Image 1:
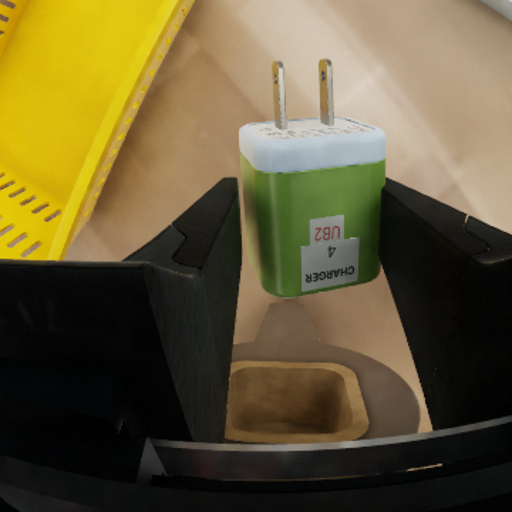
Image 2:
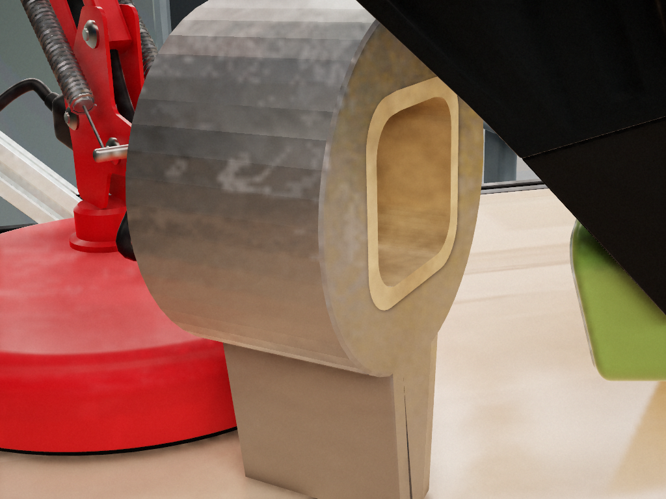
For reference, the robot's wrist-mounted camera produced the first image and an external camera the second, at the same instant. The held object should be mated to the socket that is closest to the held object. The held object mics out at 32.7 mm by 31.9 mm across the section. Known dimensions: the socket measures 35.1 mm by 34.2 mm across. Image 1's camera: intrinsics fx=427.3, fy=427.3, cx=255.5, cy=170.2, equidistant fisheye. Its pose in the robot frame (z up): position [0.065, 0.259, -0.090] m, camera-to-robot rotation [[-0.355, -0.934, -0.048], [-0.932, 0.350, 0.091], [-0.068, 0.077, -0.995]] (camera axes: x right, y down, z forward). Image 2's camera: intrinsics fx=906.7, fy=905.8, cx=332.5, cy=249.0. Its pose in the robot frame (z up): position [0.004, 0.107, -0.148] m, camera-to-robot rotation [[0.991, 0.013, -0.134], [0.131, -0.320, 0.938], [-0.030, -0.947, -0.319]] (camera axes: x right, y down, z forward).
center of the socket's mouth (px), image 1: x=287, y=397
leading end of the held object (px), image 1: x=311, y=266
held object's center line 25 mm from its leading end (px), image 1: x=310, y=181
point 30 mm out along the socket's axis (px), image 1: x=293, y=303
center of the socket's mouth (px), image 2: x=417, y=189
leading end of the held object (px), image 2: x=594, y=270
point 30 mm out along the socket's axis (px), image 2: x=565, y=206
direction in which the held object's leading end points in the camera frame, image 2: [-0.88, 0.07, 0.47]
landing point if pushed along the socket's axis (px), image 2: x=406, y=243
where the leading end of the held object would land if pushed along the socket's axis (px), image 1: x=304, y=379
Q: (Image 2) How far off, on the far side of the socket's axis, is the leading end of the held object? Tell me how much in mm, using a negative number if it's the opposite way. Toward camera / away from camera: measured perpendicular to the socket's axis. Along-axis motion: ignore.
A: -1.7
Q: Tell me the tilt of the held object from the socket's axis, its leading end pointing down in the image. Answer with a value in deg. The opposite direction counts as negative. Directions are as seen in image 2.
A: 12
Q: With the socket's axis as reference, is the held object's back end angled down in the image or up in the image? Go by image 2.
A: up
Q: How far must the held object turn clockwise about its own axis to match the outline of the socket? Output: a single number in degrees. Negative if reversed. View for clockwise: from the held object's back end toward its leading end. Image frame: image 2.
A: 15
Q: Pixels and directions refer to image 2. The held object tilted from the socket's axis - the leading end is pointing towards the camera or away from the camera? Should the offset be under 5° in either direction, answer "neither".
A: neither
